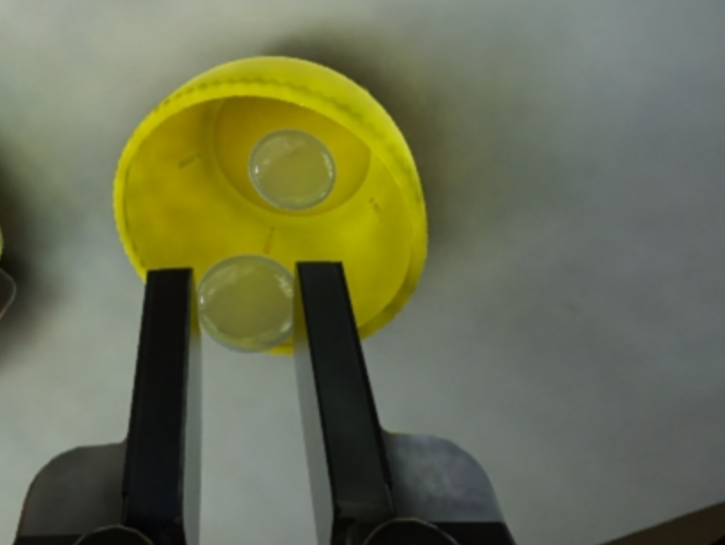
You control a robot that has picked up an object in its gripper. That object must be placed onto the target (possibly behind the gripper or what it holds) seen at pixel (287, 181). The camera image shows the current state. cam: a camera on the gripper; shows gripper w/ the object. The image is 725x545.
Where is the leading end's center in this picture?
[248, 293]
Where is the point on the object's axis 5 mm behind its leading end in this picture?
[249, 315]
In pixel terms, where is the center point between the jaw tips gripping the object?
[248, 304]
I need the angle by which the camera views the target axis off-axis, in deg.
32.0°
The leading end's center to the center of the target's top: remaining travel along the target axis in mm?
32.9 mm
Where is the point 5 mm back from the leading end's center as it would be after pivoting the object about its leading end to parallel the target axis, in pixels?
[241, 313]
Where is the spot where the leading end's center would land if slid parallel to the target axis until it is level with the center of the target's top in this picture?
[281, 194]
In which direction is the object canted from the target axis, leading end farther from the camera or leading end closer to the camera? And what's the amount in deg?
closer, 0.6°
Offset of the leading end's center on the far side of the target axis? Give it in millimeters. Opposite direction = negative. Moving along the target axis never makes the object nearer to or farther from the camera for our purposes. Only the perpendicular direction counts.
+3.7
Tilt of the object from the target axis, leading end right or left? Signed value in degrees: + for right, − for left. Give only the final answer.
-15.1
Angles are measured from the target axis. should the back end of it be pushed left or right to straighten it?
left
